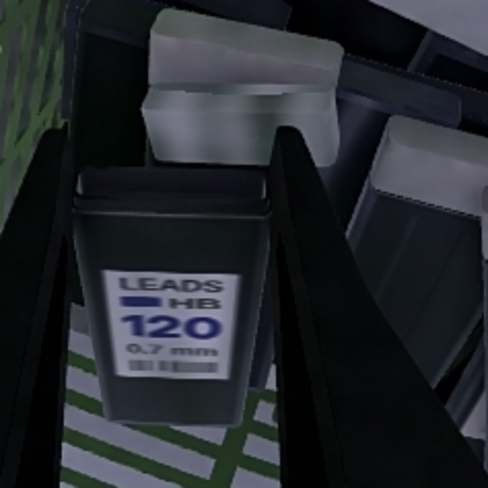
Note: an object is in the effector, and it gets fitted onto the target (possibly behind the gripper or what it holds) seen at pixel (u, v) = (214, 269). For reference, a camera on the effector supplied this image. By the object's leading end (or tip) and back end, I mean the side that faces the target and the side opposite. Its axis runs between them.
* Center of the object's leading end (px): (174, 304)
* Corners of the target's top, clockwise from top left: (144, 92), (327, 132), (264, 396), (134, 362)
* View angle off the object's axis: 61°
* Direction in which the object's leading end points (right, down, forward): [0.09, -0.72, 0.69]
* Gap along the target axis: 12.0 mm
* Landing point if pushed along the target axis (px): (190, 258)

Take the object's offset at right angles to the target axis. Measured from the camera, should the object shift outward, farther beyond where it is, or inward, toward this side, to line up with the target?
Outward

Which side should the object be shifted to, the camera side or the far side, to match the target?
The far side, 1.1 mm.

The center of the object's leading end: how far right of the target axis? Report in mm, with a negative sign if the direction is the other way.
-5.5

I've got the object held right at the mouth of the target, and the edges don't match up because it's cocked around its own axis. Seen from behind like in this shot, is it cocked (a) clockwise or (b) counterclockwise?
b

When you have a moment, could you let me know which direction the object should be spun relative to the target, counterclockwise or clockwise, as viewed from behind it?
Clockwise

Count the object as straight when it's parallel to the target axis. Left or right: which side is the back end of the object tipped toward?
Right

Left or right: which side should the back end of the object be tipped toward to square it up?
Left

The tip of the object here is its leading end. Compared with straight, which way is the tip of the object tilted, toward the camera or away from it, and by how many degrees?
Toward the camera, 5°

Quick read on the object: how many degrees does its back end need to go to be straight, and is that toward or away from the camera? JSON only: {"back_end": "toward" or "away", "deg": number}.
{"back_end": "toward", "deg": 5}
